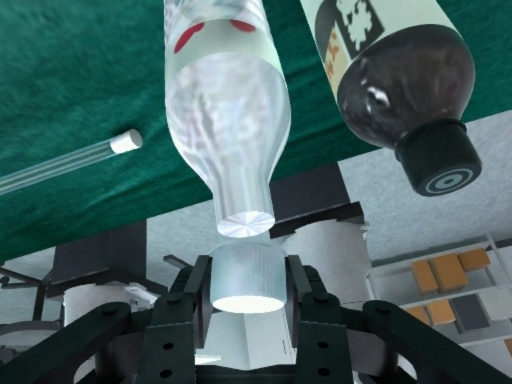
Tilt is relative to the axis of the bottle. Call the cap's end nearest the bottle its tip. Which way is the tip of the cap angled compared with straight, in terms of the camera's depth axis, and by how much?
Away from the camera, 2°

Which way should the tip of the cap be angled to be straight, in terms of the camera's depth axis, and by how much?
Toward the camera, 2°

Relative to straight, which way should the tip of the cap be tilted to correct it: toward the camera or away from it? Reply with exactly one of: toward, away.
toward

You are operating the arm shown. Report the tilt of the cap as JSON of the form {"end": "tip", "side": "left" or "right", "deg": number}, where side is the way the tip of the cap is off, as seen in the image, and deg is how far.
{"end": "tip", "side": "right", "deg": 9}

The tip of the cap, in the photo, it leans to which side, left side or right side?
right

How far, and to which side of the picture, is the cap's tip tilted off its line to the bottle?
9° to the right

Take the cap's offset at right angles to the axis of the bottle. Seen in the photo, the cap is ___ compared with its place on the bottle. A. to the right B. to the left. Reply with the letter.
B

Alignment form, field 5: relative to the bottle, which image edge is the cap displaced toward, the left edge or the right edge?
Left edge

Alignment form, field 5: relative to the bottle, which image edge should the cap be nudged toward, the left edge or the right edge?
Right edge

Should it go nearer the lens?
Yes

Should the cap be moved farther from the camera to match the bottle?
No
